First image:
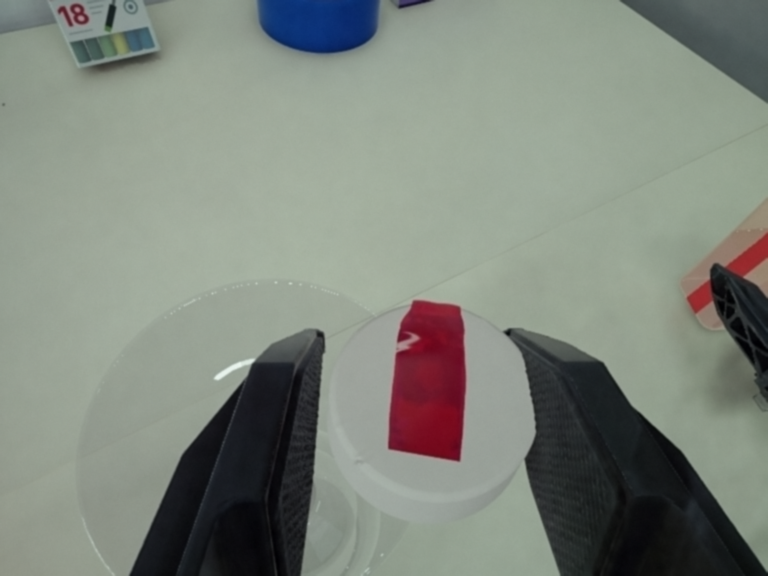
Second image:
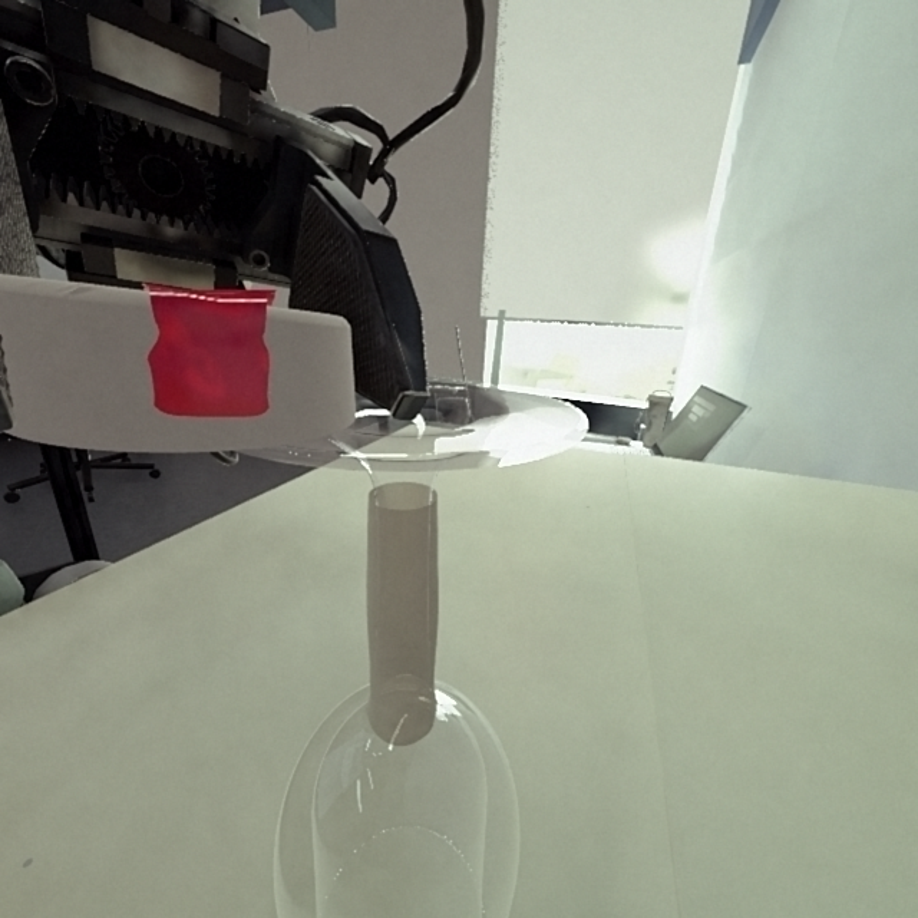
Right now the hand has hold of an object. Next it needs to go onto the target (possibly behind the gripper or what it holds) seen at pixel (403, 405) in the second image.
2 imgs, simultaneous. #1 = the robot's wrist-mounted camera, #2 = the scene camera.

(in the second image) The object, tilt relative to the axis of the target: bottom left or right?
left

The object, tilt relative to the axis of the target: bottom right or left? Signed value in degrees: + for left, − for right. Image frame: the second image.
4

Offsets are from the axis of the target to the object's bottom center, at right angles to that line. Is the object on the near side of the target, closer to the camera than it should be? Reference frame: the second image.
Yes

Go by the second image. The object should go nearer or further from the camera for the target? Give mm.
Further, 13 mm.
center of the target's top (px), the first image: (263, 421)
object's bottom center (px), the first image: (426, 416)
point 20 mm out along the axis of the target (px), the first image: (250, 384)
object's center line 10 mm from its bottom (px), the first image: (431, 398)
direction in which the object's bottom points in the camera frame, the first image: [-0.03, 0.56, 0.83]
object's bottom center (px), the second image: (208, 410)
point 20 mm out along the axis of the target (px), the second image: (404, 295)
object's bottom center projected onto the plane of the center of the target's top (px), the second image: (211, 426)
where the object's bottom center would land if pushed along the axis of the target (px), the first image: (424, 420)

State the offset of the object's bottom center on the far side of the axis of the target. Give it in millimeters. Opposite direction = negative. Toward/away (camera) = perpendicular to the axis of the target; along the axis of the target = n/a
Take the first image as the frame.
3
